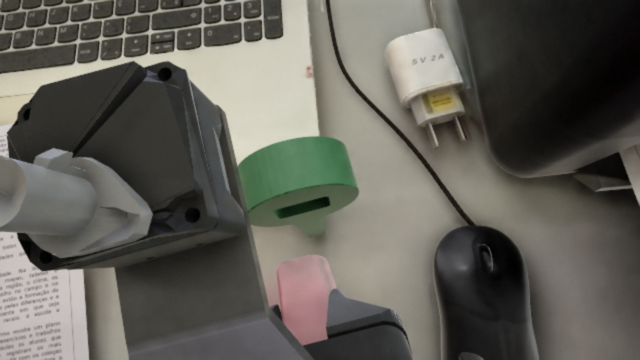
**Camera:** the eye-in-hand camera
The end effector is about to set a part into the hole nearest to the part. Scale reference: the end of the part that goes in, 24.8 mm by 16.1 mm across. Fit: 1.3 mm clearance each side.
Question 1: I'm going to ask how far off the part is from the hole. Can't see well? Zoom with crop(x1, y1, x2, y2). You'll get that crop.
crop(150, 140, 370, 360)
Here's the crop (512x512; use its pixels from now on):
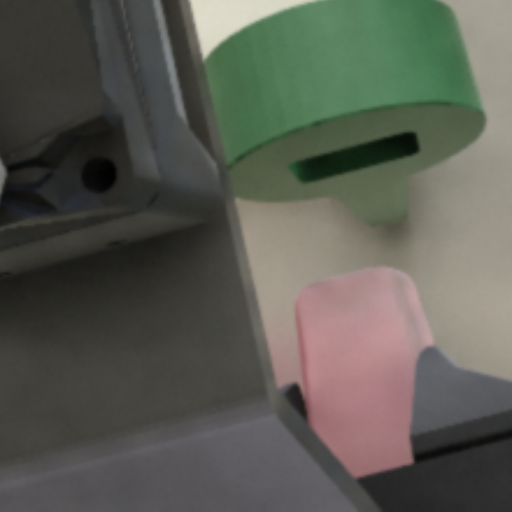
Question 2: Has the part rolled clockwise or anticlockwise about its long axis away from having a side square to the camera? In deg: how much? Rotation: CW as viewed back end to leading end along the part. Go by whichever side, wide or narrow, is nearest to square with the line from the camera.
anticlockwise, 15 degrees
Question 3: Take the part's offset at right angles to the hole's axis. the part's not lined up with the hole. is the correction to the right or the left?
to the right
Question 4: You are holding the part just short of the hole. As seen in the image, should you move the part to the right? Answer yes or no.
Yes
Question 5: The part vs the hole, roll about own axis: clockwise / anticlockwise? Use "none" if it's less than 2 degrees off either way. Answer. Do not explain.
anticlockwise
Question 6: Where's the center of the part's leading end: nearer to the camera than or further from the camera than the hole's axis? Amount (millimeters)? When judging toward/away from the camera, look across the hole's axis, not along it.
nearer, 1 mm
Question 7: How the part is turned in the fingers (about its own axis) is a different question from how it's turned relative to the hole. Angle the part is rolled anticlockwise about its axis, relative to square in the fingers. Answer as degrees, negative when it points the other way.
+6
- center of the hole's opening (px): (356, 158)
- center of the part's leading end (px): (350, 276)
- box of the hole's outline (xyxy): [285, 129, 420, 184]
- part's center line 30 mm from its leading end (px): (385, 427)
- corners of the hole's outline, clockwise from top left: (285, 164), (415, 129), (420, 152), (302, 184)
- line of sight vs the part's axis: 82 degrees
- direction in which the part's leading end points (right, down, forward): [-0.24, -0.92, 0.31]
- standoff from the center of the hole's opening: 24 mm
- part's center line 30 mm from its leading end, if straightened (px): (385, 427)
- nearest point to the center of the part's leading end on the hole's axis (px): (383, 268)
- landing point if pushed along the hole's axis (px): (324, 165)
